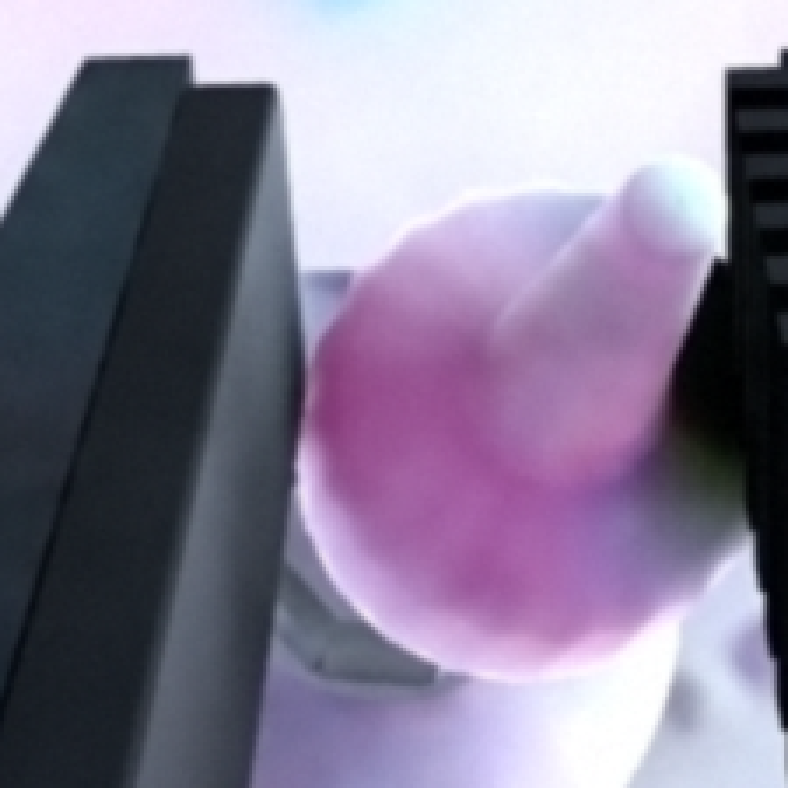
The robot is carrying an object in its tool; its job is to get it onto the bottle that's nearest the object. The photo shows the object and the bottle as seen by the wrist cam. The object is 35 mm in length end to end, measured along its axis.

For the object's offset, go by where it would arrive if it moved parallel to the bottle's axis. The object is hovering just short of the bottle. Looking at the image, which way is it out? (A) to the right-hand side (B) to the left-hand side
A
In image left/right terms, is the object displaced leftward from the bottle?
No
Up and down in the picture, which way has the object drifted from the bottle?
Down
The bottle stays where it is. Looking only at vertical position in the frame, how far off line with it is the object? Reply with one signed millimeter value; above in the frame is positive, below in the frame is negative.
-1.0 mm
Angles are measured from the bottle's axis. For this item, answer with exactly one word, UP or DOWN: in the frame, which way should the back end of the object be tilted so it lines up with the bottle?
UP
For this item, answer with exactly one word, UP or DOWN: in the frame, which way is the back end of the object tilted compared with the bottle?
DOWN
